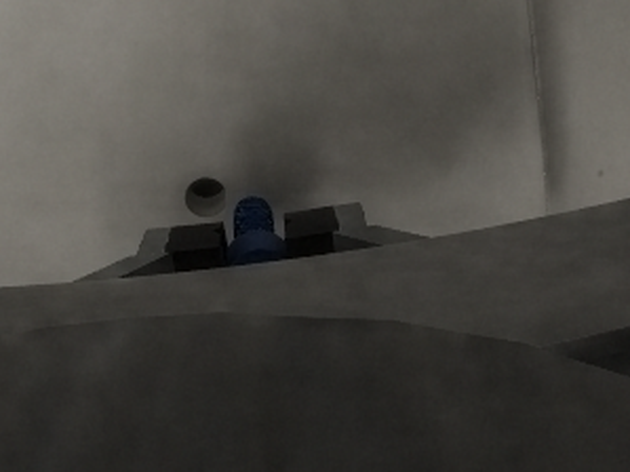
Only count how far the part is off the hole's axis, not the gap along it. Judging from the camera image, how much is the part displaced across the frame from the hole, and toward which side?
10 mm toward the right
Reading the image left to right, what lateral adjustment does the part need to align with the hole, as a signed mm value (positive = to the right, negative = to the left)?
-10 mm
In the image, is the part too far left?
No
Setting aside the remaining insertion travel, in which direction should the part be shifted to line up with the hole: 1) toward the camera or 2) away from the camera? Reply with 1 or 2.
1
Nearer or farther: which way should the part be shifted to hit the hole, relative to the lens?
Nearer
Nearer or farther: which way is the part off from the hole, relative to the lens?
Farther
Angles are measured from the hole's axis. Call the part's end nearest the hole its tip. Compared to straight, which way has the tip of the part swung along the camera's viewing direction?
Toward the camera
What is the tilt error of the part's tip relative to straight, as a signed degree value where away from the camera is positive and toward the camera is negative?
-6°
